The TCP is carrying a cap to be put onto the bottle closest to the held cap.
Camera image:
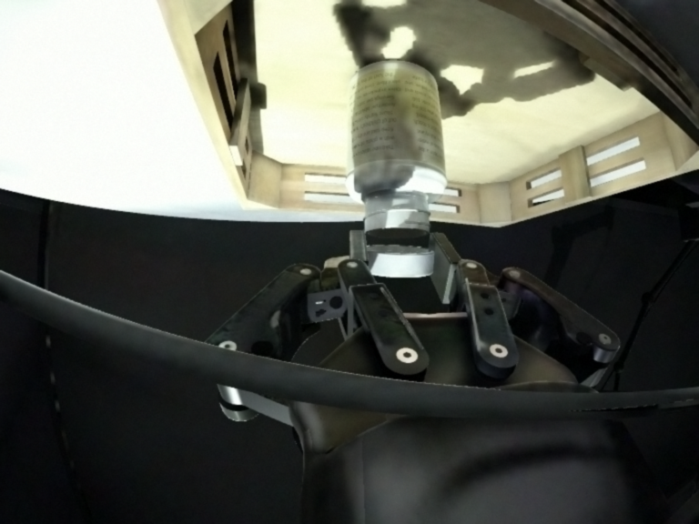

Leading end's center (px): (397, 248)
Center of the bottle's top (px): (397, 233)
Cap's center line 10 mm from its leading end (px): (396, 267)
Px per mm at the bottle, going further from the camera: 0.3
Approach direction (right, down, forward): [0.01, -1.00, 0.08]
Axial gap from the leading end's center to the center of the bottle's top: 8.5 mm
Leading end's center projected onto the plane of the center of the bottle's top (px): (397, 232)
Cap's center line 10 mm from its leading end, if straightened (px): (397, 267)

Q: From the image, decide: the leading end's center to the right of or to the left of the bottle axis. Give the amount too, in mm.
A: 0.1 mm right

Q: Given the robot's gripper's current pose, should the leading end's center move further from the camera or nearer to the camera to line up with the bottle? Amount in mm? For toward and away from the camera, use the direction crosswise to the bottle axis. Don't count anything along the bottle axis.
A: Can't tell exactly from this view: somewhere between 10.0 mm nearer and 4.0 mm further. I'd look again from closer, or from another side.

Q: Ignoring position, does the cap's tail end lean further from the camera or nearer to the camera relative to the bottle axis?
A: Further

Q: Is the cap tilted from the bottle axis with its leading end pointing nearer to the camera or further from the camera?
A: Nearer

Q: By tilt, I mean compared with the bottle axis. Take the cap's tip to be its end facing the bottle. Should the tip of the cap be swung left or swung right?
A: It should be swung left.
